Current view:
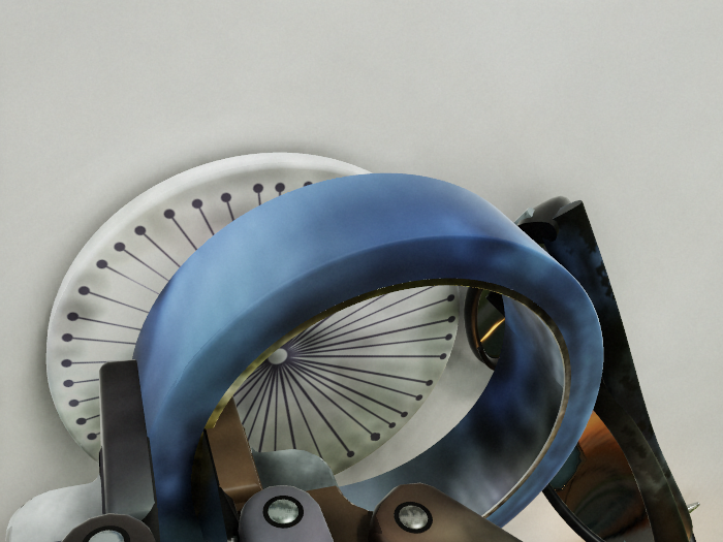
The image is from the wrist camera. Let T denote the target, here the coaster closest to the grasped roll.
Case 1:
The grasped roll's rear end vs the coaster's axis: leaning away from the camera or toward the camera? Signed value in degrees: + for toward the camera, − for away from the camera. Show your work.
If it were straight, the grasped roll would be seen about 43° from end-on
It's seen about 44° from end-on
Its rear end leans 44 - 43 = 1° away from the camera, so its leading end points toward the camera
=> -1
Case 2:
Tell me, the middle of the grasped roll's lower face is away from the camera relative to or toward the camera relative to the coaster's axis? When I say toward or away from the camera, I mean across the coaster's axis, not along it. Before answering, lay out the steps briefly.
Leading end at x=357, y=370, coaster at x=276, y=357
Gap along the axis ≈ 23.2 mm
Pushed straight on, it lands at x=327, y=314
Its miss has a component of 18.2 px toward the camera
Scale that way ≈ 3.12 px/mm
Offset = 18.2 / 3.12 = 5.8 mm
=> toward
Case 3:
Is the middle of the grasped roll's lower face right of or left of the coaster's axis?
right
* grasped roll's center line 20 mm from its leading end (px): x=389, y=432
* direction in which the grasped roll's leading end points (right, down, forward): [-0.37, -0.54, 0.76]
